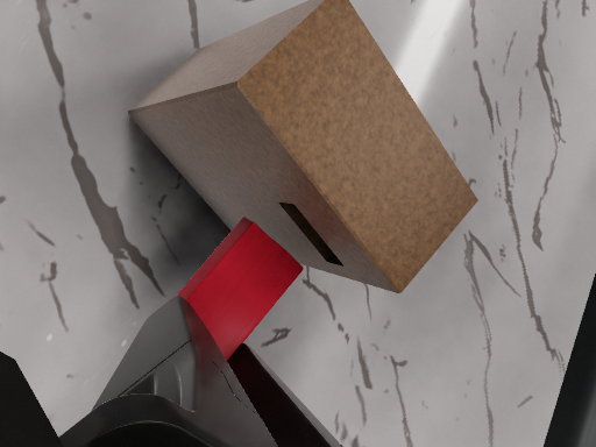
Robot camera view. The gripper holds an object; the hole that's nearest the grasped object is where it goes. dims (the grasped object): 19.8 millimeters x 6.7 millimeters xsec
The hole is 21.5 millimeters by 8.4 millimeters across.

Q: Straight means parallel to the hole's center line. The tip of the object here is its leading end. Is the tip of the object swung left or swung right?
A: It's swung left.
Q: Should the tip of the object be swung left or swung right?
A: It should be swung right.
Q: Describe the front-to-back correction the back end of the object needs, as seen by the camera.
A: Leaning toward the camera
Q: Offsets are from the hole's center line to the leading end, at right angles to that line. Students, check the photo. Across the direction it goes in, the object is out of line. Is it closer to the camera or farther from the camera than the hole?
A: Farther
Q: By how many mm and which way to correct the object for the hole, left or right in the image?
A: 5.4 mm right
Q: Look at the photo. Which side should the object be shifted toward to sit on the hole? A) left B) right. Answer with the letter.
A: B
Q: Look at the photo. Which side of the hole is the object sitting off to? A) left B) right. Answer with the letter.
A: A
